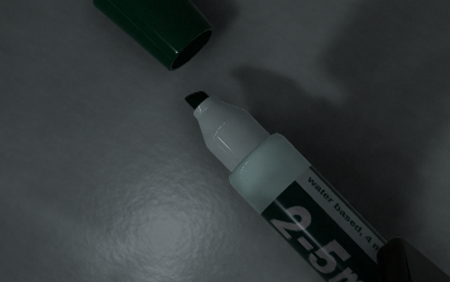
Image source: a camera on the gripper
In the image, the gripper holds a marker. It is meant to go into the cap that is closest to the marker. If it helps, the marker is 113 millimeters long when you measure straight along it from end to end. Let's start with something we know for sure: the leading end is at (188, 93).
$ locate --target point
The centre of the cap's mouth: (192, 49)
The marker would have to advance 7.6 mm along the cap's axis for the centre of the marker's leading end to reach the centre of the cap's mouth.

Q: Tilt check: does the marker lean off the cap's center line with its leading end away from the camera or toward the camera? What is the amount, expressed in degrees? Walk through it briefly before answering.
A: If it were straight, the marker would be seen about 80° from end-on
It's seen about 75° from end-on
Its rear end leans 80 - 75 = 5° toward the camera, so its leading end points away from the camera
=> Away, 5°
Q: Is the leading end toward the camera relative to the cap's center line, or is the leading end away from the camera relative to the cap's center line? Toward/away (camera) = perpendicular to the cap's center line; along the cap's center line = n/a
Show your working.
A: Leading end at (188, 93), cap at (192, 49)
Gap along the axis ≈ 7.6 mm
Pushed straight in, it lands at (165, 70)
Its miss has a component of 3.1 px toward the camera
Scale that way ≈ 0.92 px/mm
Offset = 3.1 / 0.92 = 3.4 mm
=> Toward
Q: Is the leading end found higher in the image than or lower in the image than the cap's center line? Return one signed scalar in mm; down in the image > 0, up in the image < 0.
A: 8.2
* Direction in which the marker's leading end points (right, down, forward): [-0.70, -0.72, -0.04]
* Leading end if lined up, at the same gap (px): (214, 71)
